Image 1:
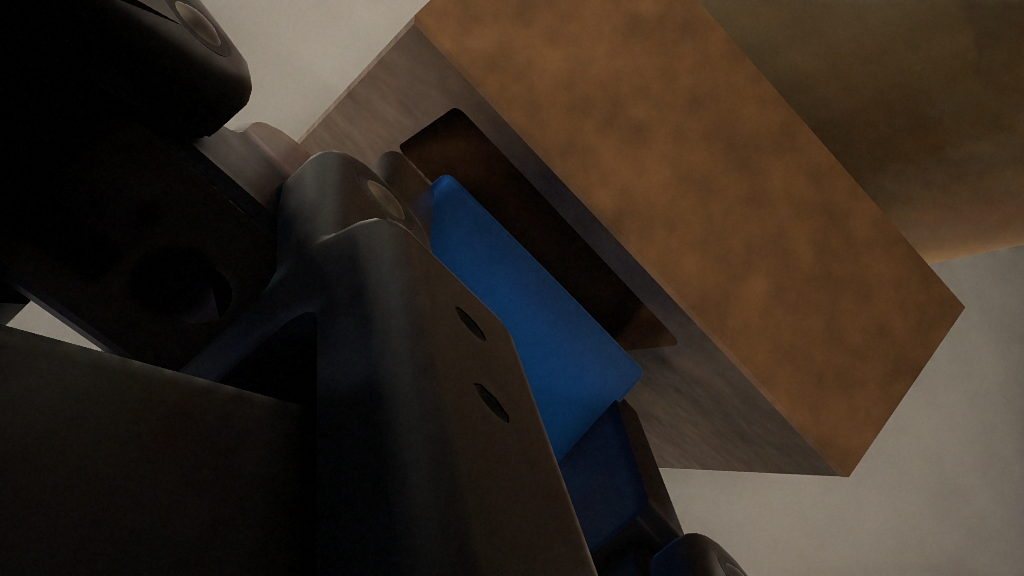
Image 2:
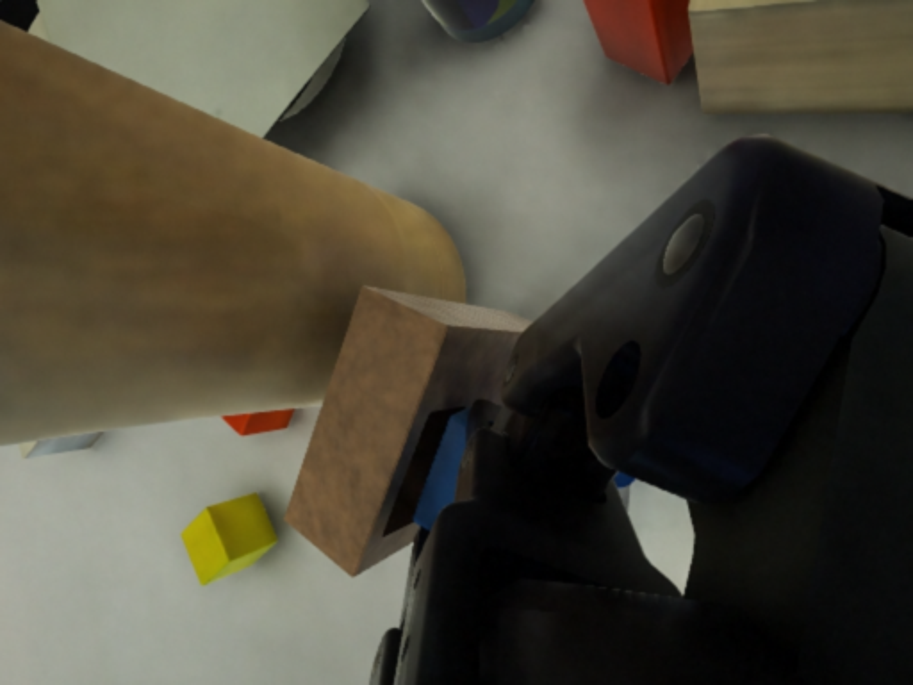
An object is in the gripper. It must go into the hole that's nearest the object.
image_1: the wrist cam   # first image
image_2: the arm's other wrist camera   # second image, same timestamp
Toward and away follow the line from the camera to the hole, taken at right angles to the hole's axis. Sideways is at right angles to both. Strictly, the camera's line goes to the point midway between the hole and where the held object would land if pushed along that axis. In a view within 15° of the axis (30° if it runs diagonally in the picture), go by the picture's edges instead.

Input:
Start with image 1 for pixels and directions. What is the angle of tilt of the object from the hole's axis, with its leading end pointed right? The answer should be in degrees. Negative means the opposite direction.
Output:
2

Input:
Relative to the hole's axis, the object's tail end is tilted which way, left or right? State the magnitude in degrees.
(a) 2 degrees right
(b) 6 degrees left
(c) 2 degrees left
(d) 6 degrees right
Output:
c

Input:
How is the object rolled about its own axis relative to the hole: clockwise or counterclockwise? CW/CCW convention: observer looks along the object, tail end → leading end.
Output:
Counterclockwise

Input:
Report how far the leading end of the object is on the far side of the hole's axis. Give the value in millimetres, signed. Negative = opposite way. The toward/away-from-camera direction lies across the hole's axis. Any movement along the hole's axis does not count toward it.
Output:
4.1

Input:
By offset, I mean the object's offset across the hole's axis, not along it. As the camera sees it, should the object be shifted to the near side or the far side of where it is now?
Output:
the near side

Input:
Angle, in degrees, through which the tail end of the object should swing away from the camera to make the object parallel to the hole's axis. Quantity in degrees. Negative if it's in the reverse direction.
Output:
-4

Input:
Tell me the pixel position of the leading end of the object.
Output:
[529, 279]

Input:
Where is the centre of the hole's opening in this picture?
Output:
[534, 241]

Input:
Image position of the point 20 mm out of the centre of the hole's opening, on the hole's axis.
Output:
[423, 365]

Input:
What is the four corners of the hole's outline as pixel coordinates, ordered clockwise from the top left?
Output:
[396, 147], [454, 102], [683, 343], [599, 355]

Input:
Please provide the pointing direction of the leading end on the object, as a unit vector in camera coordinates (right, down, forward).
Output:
[0.66, -0.70, 0.28]

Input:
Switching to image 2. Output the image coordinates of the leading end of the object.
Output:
[443, 460]

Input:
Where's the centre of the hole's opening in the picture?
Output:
[426, 469]

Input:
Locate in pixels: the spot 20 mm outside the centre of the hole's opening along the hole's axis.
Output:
[487, 508]

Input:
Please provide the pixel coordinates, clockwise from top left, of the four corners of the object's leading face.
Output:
[448, 414], [476, 401], [439, 498], [408, 521]

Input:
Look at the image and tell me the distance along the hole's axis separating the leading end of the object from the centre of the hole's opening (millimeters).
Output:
2.3 mm

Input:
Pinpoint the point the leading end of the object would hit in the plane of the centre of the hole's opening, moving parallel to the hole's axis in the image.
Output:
[437, 455]

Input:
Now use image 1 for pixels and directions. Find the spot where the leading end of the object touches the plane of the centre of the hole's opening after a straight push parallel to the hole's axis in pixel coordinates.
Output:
[541, 265]
